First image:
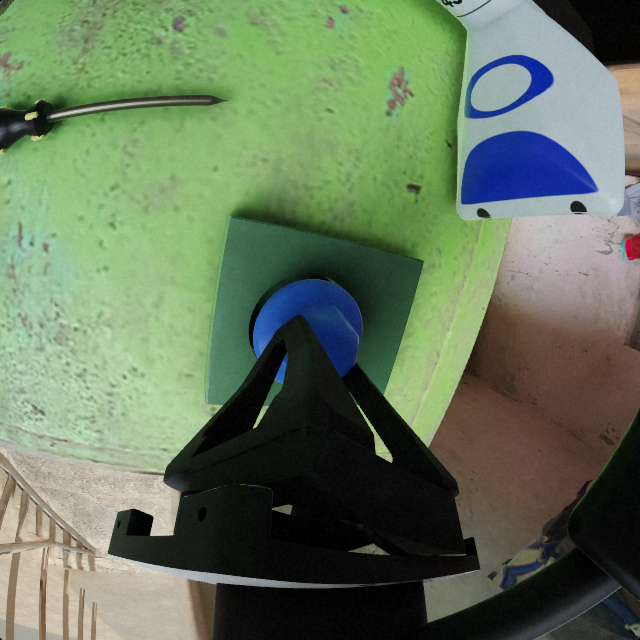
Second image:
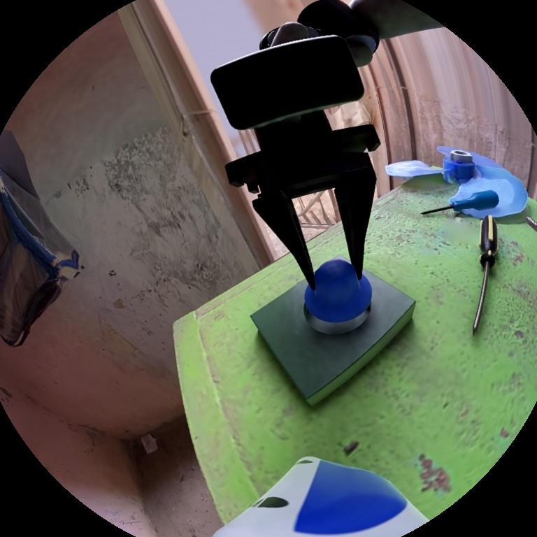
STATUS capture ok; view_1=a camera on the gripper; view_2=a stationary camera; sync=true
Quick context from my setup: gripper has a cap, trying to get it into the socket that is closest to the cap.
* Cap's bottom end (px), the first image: (309, 334)
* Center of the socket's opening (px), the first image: (304, 329)
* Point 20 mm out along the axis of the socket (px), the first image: (317, 343)
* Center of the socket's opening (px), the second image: (336, 304)
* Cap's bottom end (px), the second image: (338, 293)
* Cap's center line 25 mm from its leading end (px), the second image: (334, 271)
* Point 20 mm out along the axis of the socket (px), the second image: (333, 288)
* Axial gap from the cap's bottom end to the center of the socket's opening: 12.8 mm
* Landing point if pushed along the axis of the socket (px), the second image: (339, 303)
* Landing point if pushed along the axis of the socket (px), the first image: (301, 326)
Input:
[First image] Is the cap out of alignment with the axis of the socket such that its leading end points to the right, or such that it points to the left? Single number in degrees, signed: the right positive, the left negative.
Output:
0.8
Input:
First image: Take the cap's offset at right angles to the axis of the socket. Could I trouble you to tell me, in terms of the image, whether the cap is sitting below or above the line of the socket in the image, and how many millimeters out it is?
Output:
Above, 1.9 mm
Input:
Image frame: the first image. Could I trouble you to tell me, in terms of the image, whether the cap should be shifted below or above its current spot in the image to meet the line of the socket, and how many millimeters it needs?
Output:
Below, 1.9 mm
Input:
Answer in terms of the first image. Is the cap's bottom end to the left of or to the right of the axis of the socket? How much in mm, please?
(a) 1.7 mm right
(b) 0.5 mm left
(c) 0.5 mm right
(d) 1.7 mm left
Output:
d
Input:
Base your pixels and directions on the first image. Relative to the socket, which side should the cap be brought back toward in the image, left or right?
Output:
Right
